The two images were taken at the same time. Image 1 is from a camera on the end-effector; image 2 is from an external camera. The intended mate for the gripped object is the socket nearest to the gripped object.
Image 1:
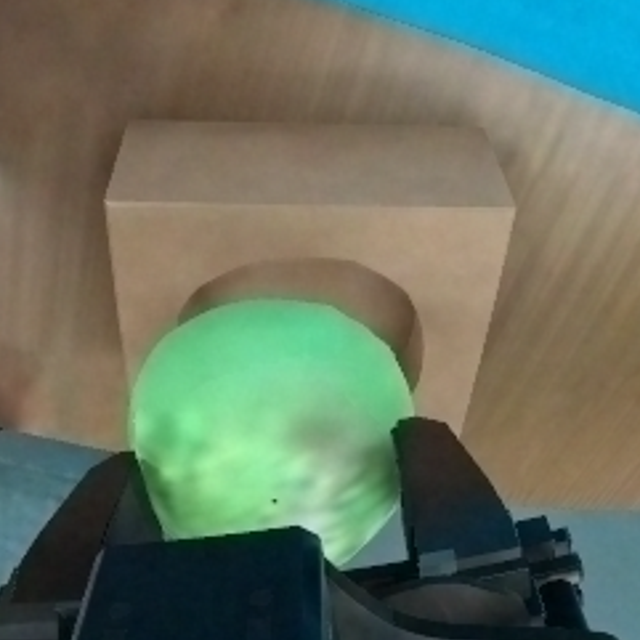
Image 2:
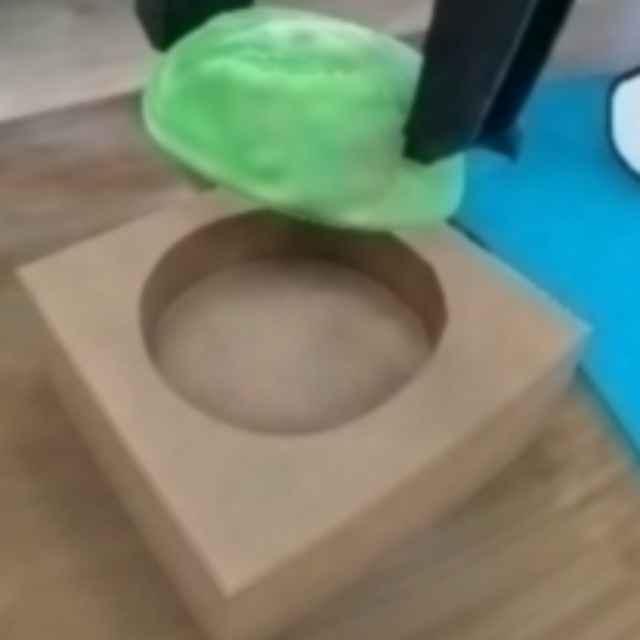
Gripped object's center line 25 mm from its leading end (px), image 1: (271, 495)
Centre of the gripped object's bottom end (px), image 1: (275, 435)
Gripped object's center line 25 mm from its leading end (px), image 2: (336, 33)
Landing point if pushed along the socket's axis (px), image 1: (275, 343)
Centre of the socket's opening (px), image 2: (291, 302)
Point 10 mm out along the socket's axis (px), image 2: (293, 265)
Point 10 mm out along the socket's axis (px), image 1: (301, 388)

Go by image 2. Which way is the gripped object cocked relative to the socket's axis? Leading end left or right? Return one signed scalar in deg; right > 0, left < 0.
-16

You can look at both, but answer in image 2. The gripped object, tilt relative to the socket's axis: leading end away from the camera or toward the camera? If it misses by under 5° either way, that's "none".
Toward
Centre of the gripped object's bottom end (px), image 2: (298, 160)
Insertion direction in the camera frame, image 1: [0.00, -0.53, 0.85]
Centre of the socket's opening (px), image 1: (300, 359)

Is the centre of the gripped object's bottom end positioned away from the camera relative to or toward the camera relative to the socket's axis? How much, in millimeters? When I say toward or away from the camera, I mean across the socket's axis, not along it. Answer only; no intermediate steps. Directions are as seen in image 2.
Away, 8 mm

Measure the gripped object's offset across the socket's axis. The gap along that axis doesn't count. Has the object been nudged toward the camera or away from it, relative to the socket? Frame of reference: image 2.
Away from it
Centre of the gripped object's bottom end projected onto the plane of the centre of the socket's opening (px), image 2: (293, 274)

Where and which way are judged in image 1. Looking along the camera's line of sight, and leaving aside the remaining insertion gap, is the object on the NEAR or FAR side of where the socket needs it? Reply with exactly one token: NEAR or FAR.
NEAR
